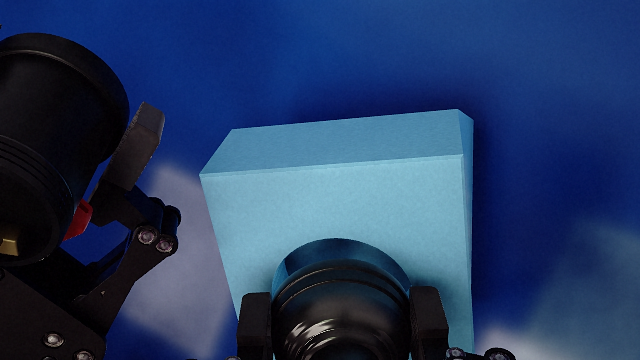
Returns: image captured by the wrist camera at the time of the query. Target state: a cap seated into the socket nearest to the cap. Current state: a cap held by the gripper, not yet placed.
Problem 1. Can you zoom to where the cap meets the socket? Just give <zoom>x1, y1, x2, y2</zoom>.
<zoom>180, 80, 460, 360</zoom>
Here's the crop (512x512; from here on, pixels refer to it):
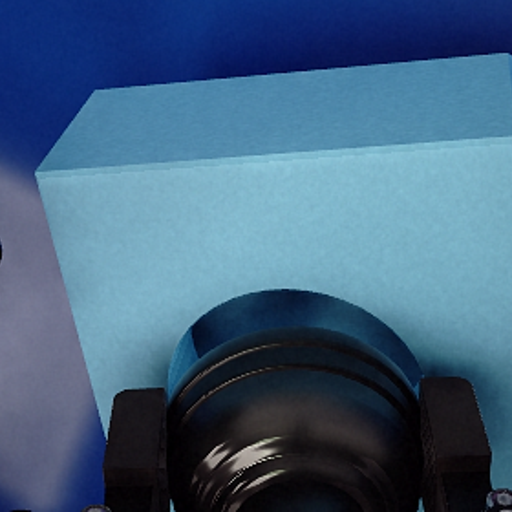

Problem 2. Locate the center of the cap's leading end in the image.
[291, 432]

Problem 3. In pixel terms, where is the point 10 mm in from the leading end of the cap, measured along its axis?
[295, 474]

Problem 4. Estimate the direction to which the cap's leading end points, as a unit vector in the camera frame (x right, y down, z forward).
[-0.02, -0.45, 0.89]

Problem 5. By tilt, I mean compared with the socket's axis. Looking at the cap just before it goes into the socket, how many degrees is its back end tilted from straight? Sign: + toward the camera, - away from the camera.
+2°

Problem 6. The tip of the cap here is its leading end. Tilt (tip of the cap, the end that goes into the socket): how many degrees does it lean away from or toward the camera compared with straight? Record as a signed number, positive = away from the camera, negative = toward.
2°

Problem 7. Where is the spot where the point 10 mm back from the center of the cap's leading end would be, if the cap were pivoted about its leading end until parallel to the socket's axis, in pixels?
[283, 474]

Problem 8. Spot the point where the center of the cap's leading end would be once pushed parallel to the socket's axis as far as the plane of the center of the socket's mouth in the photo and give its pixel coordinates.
[297, 401]

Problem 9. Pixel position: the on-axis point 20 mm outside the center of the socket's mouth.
[279, 483]

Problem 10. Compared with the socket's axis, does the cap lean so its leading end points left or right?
Left

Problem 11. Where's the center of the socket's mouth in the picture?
[296, 400]
